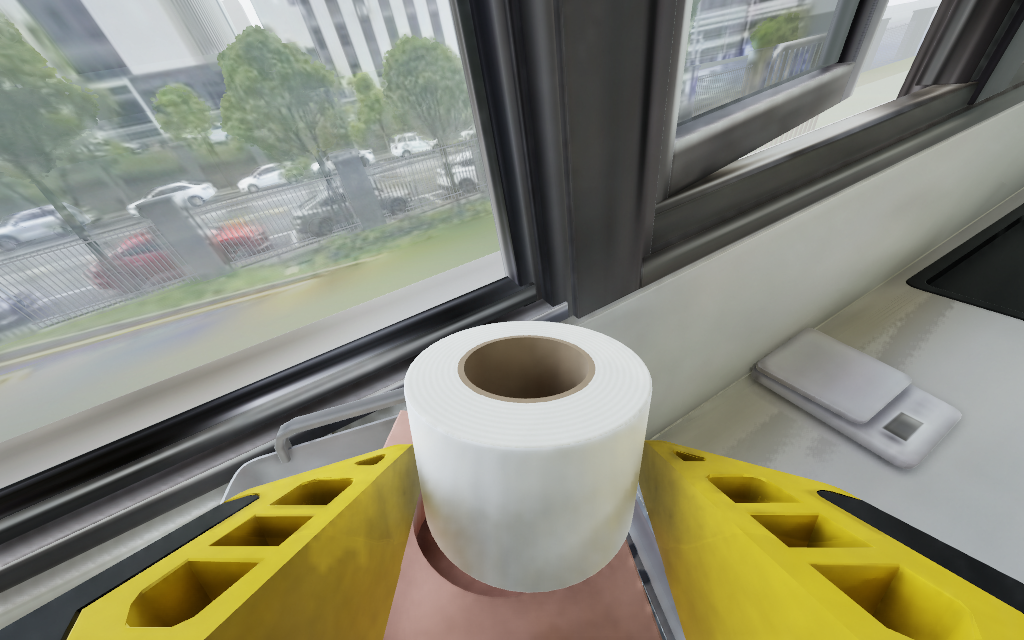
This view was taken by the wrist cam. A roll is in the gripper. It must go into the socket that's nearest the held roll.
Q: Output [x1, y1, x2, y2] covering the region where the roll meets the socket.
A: [350, 230, 760, 640]
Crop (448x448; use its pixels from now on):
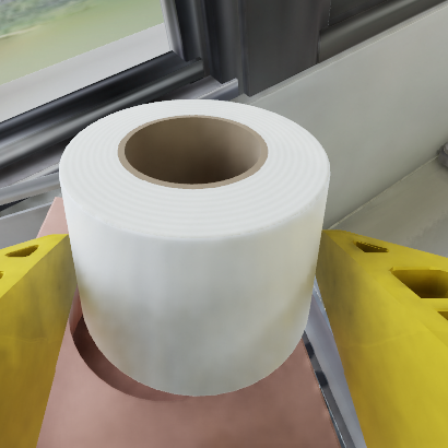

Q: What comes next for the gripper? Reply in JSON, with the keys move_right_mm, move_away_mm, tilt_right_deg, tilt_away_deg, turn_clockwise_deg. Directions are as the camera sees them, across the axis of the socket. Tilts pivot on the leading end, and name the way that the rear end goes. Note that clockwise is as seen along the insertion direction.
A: {"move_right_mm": -8.9, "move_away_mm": 13.3, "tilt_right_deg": 7, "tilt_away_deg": 0, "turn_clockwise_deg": 0}

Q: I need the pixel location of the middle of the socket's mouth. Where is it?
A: (162, 295)

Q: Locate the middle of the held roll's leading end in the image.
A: (193, 271)

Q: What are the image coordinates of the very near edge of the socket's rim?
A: (144, 399)

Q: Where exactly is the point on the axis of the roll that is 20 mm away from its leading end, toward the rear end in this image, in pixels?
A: (192, 216)

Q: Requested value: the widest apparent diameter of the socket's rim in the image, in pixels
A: 186

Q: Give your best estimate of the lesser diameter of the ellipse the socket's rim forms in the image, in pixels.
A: 169

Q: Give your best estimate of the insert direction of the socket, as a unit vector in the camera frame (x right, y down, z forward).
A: [-0.10, 0.93, 0.37]

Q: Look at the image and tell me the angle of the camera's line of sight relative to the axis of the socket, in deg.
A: 39

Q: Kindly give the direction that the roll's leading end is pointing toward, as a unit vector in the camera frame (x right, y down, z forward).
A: [0.03, 0.93, 0.36]

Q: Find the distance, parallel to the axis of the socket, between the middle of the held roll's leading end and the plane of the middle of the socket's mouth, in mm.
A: 28 mm

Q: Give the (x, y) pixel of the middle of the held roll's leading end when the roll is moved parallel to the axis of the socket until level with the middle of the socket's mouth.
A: (183, 336)

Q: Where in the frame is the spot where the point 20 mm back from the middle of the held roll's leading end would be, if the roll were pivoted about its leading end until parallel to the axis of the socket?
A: (202, 217)
